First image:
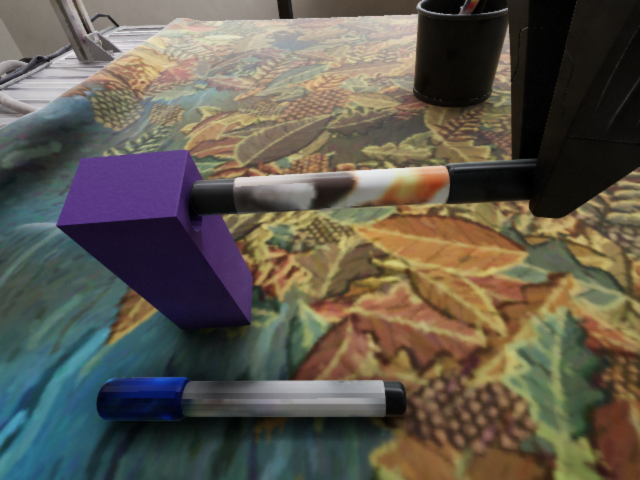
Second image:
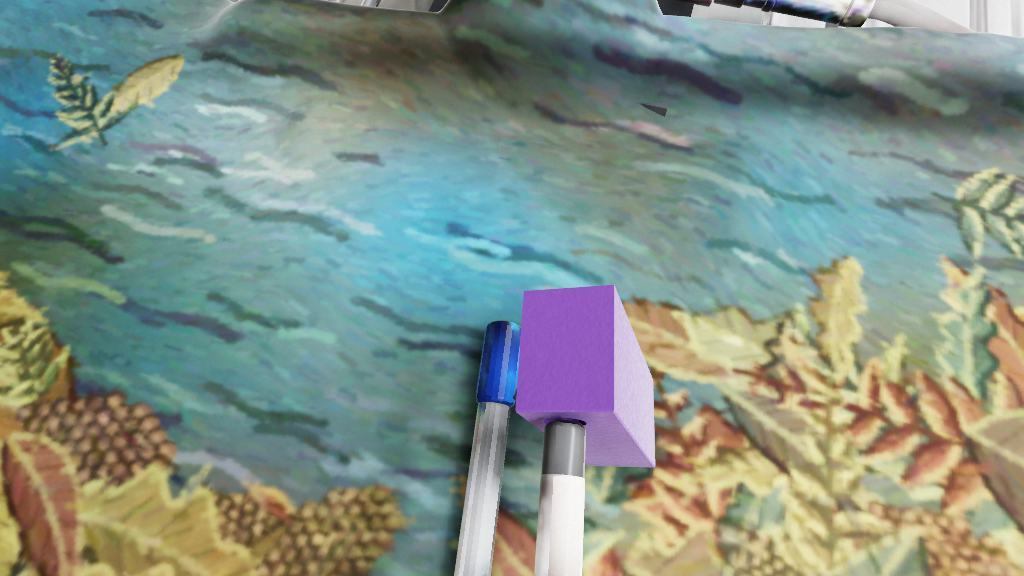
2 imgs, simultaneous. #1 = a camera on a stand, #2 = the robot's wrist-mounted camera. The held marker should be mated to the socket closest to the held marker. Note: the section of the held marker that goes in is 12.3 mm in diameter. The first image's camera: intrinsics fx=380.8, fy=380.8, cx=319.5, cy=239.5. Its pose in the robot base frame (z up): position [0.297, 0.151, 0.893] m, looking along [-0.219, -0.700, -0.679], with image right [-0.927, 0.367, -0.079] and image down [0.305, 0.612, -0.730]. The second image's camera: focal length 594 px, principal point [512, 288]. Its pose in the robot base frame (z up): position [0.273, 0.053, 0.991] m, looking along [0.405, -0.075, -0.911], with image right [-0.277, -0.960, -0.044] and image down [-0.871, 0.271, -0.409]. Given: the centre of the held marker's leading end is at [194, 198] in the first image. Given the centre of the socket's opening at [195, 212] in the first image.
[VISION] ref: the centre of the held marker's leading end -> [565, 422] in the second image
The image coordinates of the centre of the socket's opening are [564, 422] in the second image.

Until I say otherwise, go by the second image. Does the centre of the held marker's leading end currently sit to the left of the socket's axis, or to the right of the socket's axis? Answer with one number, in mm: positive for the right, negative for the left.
0

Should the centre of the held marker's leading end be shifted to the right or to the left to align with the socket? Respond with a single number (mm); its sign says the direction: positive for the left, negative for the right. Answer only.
0

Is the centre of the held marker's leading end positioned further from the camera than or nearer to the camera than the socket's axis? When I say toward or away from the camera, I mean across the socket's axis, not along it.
nearer

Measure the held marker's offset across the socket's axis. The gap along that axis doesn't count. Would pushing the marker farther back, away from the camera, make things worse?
No

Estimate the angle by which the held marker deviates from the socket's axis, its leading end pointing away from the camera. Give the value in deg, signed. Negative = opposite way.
-1

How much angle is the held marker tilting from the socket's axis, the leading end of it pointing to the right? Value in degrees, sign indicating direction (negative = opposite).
1
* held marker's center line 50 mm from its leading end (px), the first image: [341, 190]
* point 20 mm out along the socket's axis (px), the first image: [252, 208]
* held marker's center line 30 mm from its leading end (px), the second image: [559, 535]
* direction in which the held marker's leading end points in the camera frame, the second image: [0.08, -0.92, 0.39]
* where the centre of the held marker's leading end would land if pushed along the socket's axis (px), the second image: [565, 418]
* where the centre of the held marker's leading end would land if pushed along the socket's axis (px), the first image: [190, 198]

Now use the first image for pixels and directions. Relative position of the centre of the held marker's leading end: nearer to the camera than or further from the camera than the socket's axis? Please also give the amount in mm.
nearer, 3 mm

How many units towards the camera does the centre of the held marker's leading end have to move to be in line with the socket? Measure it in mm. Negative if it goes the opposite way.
-3
